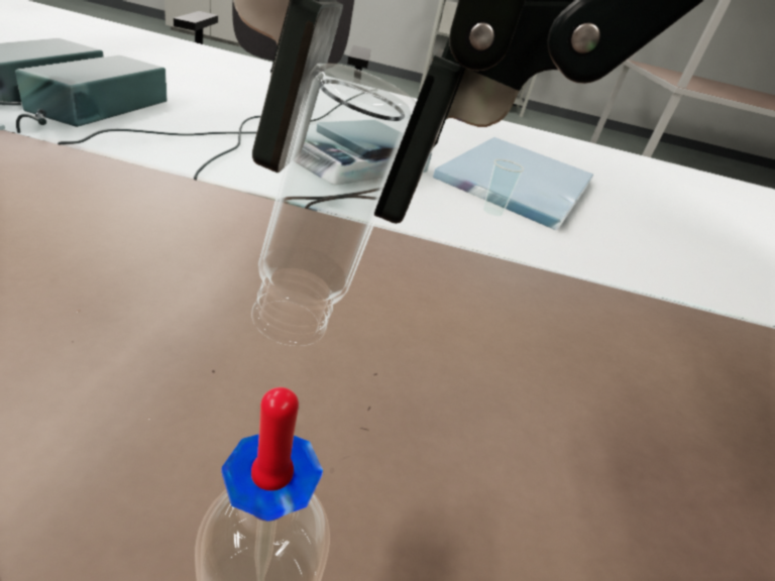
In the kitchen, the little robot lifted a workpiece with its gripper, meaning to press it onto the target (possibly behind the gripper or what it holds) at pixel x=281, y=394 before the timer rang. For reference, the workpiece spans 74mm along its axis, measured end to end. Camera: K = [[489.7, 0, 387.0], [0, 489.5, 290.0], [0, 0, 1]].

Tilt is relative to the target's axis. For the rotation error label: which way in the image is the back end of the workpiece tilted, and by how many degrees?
Right, 9°
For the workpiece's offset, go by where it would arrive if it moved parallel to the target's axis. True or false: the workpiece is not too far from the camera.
False
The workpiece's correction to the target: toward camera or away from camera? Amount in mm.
Toward camera, 4.7 mm.
